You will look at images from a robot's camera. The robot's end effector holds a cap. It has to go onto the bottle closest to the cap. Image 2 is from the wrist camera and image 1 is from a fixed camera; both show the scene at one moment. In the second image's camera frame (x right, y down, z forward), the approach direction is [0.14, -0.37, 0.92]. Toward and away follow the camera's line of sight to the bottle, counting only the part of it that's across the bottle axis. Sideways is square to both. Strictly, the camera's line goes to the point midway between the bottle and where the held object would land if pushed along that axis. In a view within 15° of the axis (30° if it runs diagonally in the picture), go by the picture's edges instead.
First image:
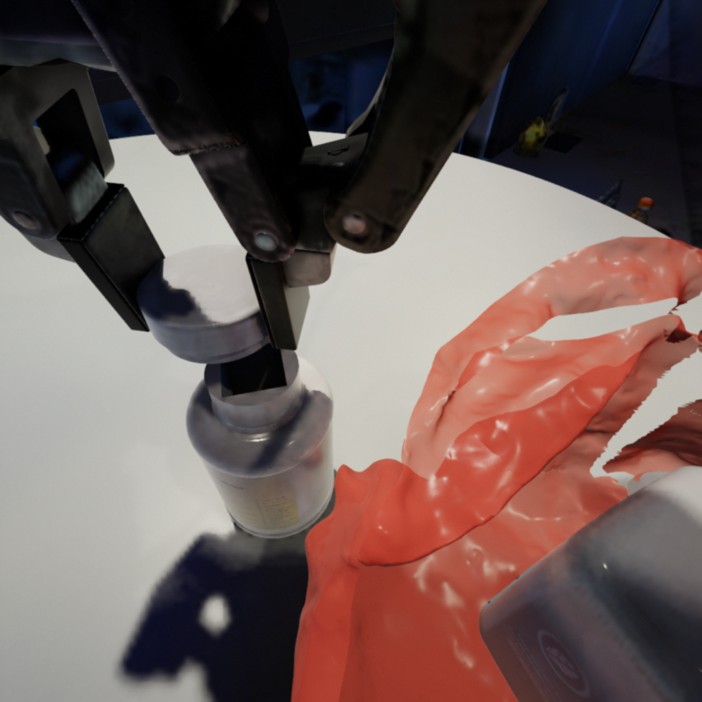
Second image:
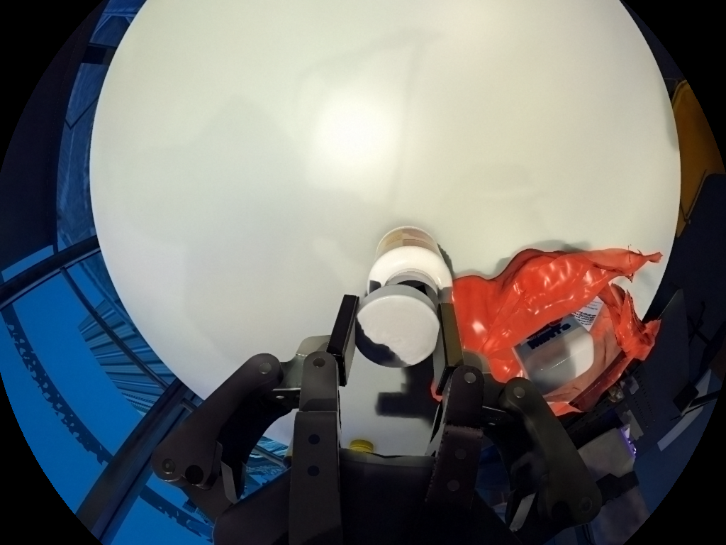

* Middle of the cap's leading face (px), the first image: x=221, y=320
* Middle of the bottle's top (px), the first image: x=252, y=367
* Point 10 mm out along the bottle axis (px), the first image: x=247, y=347
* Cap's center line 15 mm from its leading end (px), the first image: x=211, y=282
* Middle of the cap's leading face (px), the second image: x=396, y=317
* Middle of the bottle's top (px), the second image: x=411, y=306
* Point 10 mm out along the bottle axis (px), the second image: x=411, y=315
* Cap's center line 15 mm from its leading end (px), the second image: x=396, y=334
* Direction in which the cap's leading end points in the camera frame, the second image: [0.13, -0.36, 0.92]
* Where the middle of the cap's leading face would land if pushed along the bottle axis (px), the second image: x=397, y=300
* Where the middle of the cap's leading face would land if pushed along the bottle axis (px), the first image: x=232, y=358
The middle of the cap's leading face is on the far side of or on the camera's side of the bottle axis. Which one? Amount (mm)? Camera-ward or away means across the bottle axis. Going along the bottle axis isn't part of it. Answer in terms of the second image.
Camera's side, 4 mm
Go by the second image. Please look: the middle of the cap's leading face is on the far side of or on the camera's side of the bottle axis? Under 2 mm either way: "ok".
Camera's side
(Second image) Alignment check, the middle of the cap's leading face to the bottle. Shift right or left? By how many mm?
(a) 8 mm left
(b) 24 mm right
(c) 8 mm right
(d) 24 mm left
c
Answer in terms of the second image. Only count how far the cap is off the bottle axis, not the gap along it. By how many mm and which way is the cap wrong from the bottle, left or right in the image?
8 mm left
